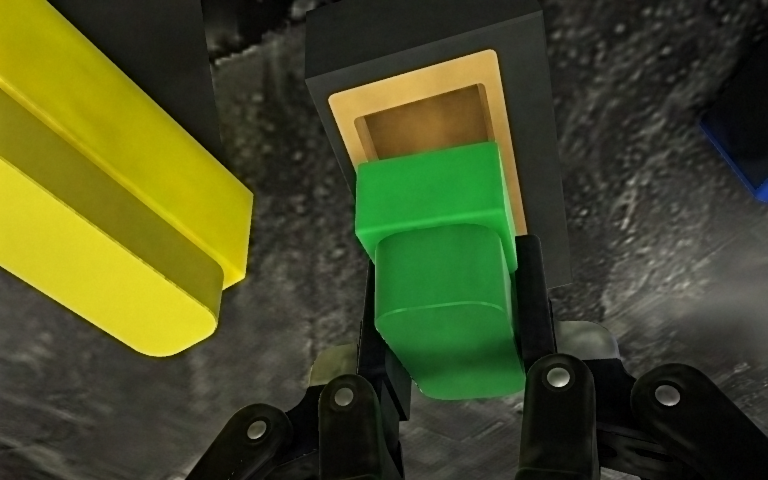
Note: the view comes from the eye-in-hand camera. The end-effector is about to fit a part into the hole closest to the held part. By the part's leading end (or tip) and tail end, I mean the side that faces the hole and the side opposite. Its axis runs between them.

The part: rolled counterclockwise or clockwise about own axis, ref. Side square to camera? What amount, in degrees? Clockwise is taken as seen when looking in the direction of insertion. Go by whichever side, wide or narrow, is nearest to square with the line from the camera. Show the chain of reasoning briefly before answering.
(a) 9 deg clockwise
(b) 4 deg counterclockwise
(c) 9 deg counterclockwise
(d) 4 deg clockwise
Across its leading end, its midline runs from (392, 235) to (513, 217)
Square to the camera, that would run from (390, 230) to (513, 222)
So it's rolled about 9° counterclockwise
So: c
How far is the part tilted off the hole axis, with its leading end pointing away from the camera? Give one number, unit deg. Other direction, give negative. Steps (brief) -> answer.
Leading end at (451, 226)
30 mm back along its center line: (457, 336)
If it were straight, that would be at (471, 316)
The difference has a component of 21.0 px away from the camera
At about 2.78 px/mm, that's 21.0 / 2.78 = 7.6 mm
Its tail end leans asin(7.6 / 30) = 15° that way, so its leading end points toward the camera
So: -15
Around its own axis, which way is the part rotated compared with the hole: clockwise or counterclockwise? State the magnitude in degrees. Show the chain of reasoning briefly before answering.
Across its leading end, its midline runs from (392, 235) to (513, 217)
Matched to the hole, that would run from (391, 234) to (513, 218)
So it's rolled about 1° counterclockwise
So: 1 deg counterclockwise
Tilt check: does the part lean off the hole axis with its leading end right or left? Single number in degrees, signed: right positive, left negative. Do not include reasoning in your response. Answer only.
8
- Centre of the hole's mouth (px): (444, 199)
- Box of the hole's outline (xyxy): [352, 81, 519, 290]
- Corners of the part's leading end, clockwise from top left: (355, 163), (496, 139), (524, 274), (419, 287)
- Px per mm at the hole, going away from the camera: 2.8
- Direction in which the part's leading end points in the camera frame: [0.00, -0.86, 0.52]
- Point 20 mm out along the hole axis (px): (456, 251)
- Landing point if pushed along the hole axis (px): (445, 199)
